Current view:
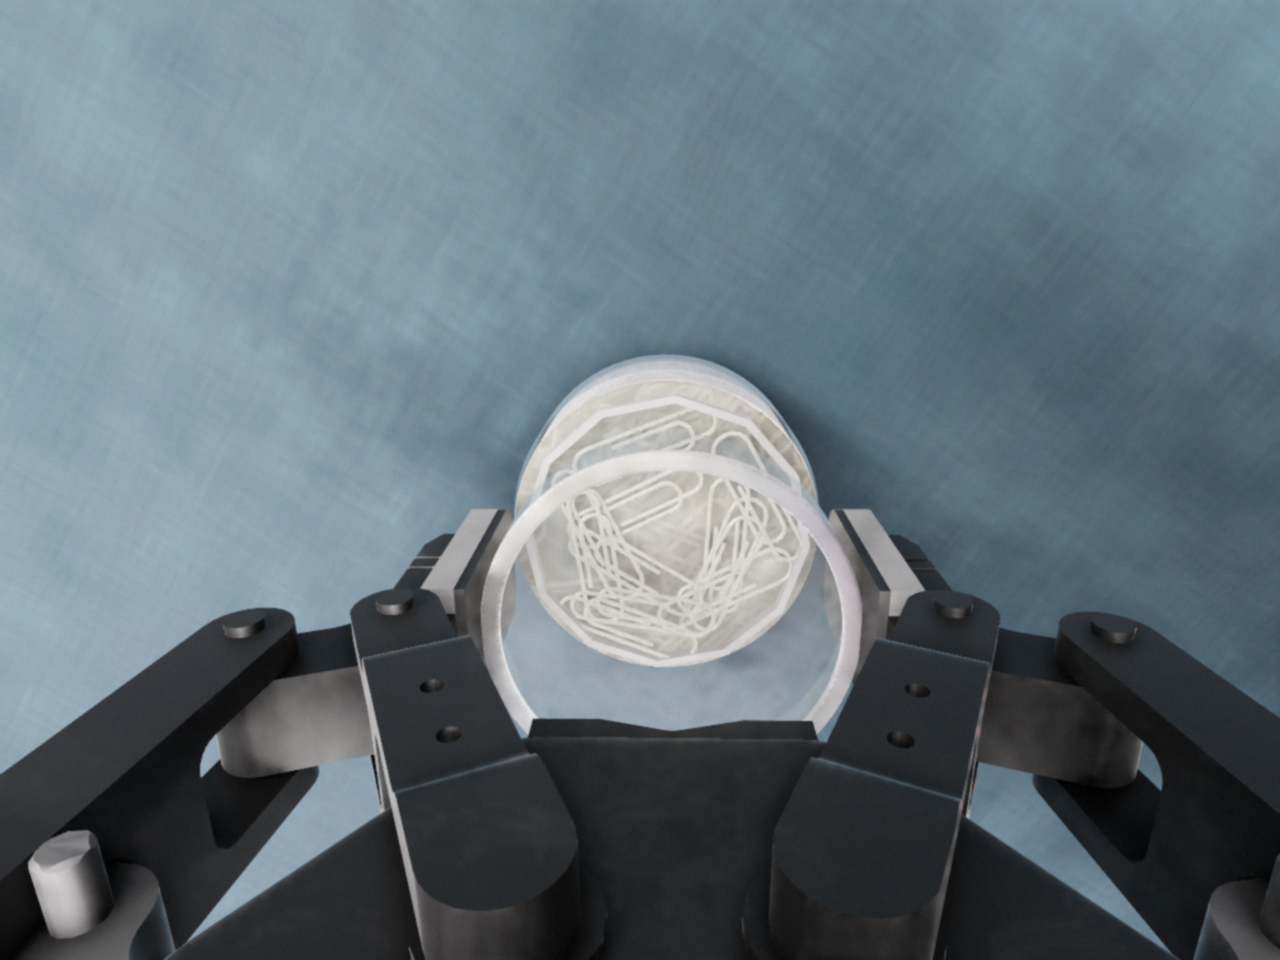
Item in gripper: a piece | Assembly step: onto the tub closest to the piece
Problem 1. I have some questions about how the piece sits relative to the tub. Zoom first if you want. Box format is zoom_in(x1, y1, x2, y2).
zoom_in(400, 190, 1080, 870)
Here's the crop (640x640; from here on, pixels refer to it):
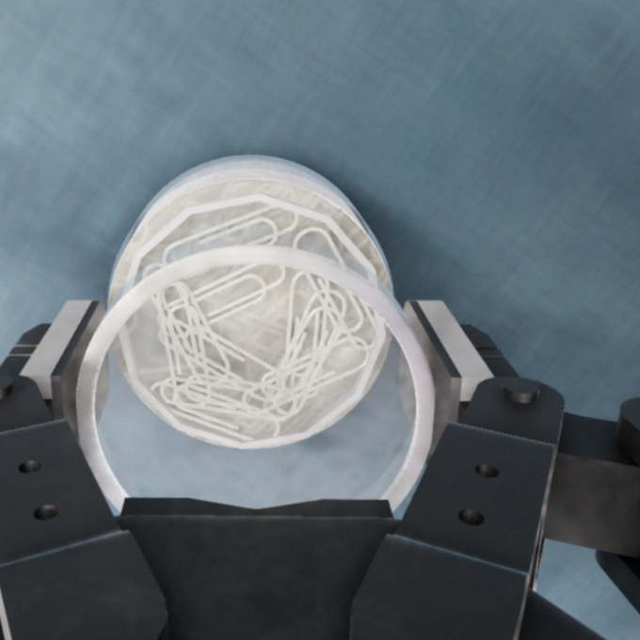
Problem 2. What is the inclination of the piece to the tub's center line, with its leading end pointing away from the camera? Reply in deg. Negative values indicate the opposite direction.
-2
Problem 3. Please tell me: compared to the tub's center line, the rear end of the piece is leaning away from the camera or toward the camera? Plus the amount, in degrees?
away, 2 deg
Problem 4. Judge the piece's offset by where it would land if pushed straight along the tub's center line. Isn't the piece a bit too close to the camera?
No
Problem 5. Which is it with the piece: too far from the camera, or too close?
Too far from the camera, 6 mm.
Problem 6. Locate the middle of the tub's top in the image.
x=250, y=327
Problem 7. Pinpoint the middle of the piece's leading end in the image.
x=253, y=387
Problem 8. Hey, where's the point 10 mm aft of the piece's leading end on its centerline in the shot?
x=254, y=413
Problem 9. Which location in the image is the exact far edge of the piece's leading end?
x=256, y=527
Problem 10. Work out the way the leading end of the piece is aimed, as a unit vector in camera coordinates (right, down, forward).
[0.03, -0.31, 0.95]
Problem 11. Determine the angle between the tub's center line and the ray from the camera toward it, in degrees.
20 deg
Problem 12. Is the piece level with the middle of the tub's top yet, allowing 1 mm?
no
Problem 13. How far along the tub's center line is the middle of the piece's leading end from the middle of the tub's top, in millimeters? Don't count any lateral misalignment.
15 mm
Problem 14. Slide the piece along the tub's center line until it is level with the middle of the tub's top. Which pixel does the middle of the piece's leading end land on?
x=253, y=356
